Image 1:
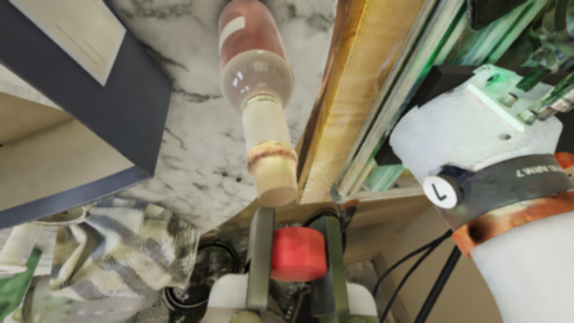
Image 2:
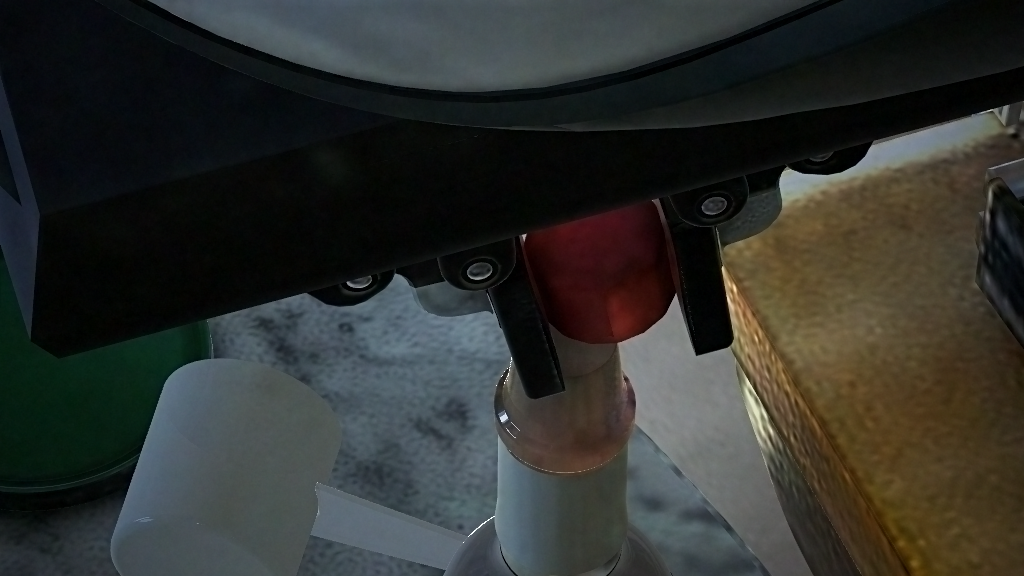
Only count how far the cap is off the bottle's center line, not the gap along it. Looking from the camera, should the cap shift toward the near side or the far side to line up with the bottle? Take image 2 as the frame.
Far side
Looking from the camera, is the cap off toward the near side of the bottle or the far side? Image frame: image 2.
Near side
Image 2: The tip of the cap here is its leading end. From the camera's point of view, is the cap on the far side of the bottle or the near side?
The near side
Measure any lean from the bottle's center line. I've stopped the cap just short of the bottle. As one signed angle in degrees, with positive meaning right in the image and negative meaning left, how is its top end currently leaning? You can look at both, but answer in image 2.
-11°
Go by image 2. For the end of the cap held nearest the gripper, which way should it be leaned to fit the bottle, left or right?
right
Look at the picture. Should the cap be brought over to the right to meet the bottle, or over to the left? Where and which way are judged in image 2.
left
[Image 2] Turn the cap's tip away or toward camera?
toward
